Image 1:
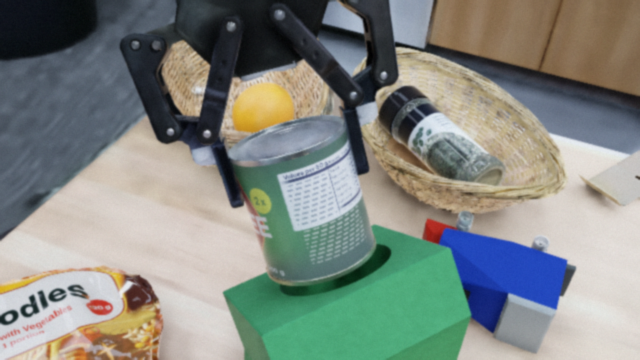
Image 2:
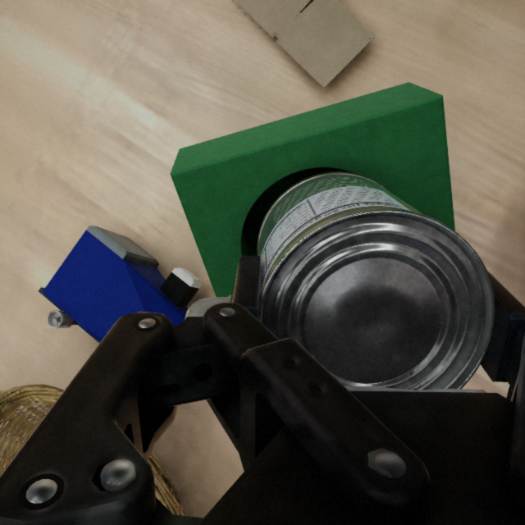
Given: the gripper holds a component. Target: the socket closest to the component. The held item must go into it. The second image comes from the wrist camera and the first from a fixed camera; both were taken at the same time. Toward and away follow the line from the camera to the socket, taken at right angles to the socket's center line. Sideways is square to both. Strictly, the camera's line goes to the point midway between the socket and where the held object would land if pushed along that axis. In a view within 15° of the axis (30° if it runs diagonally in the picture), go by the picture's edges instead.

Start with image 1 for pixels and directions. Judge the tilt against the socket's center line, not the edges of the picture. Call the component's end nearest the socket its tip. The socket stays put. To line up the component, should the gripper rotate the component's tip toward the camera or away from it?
Rotate the tip 9.0° toward the camera.

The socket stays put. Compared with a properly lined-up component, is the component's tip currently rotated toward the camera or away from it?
The tip is rotated 9.0° away from the camera.

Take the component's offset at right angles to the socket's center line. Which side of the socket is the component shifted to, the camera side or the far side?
The camera side, 1.7 mm.

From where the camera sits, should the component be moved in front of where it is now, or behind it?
behind

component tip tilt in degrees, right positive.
-2.7

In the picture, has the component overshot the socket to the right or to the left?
It has overshot to the left.

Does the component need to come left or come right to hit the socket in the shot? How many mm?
Right, 5.1 mm

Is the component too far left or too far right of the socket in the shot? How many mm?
Left, 5.1 mm
